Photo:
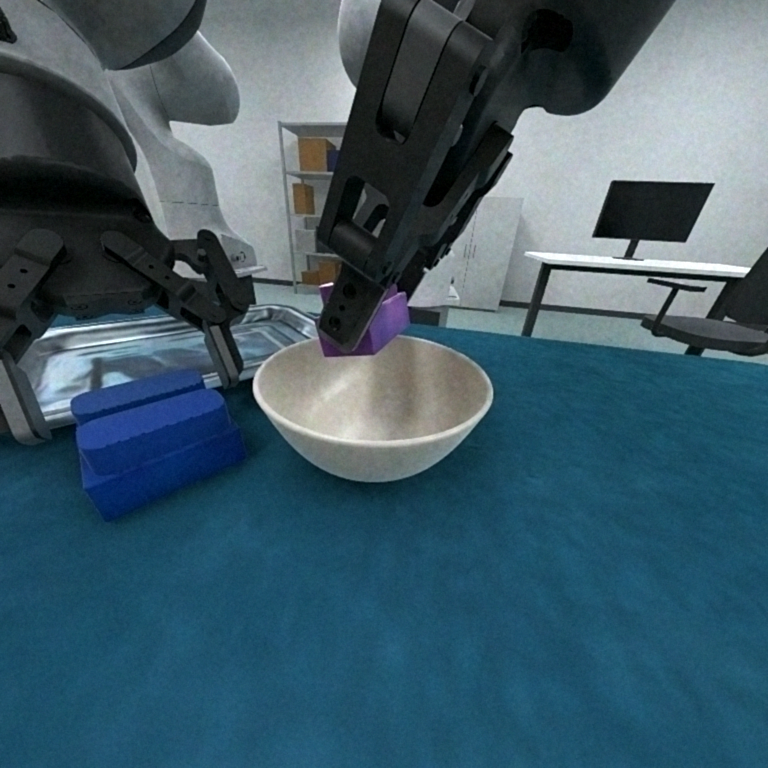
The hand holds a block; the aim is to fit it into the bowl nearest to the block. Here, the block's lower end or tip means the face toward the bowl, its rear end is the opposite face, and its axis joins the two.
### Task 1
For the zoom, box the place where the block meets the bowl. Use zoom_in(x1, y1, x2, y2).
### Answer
zoom_in(120, 150, 560, 590)
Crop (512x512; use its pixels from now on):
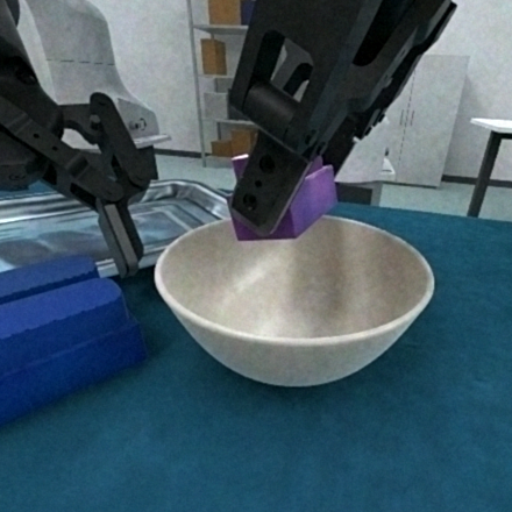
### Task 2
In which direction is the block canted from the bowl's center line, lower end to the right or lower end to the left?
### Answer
Right
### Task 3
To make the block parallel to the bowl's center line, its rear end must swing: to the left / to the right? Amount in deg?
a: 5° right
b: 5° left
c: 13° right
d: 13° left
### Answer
c
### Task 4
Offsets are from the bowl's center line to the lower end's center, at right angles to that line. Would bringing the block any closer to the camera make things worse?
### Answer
No
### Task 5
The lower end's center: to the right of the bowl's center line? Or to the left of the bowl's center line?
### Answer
Left
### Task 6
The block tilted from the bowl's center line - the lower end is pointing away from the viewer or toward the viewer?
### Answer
Toward
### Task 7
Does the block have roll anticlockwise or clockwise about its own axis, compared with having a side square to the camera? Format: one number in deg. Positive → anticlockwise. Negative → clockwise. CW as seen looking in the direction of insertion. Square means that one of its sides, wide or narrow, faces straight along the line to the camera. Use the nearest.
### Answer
-27
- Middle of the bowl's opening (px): [297, 255]
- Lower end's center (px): [293, 220]
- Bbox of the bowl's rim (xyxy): [161, 213, 428, 337]
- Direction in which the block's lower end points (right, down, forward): [0.17, 0.91, 0.39]
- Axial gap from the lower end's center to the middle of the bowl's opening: 6.0 mm
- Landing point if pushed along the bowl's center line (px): [293, 231]
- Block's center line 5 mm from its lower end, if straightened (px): [293, 211]
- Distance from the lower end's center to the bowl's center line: 28.4 mm
